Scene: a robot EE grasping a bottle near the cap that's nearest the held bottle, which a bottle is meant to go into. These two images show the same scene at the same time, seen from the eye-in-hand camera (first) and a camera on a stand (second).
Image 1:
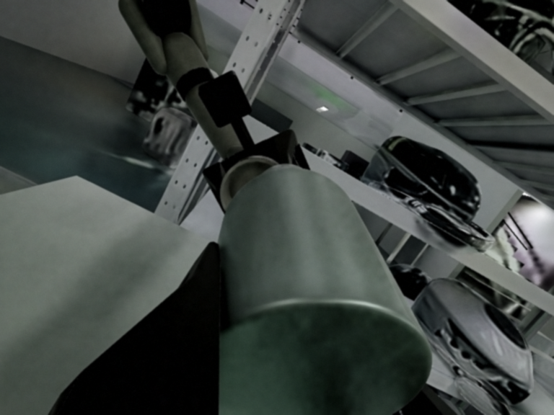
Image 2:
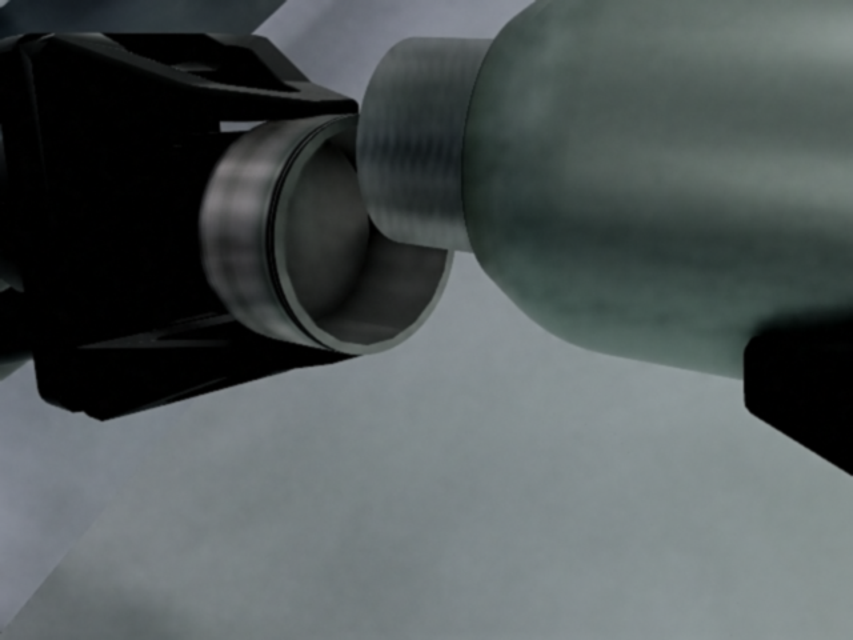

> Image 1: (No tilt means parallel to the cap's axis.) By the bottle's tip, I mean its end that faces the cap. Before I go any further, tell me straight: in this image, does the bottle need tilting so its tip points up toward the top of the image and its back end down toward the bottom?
No
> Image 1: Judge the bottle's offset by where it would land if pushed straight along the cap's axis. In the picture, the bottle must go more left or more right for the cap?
More left
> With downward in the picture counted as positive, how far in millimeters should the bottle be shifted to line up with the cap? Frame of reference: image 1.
+3 mm
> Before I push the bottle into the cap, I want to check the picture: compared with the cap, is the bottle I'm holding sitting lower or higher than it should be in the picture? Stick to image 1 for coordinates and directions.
higher
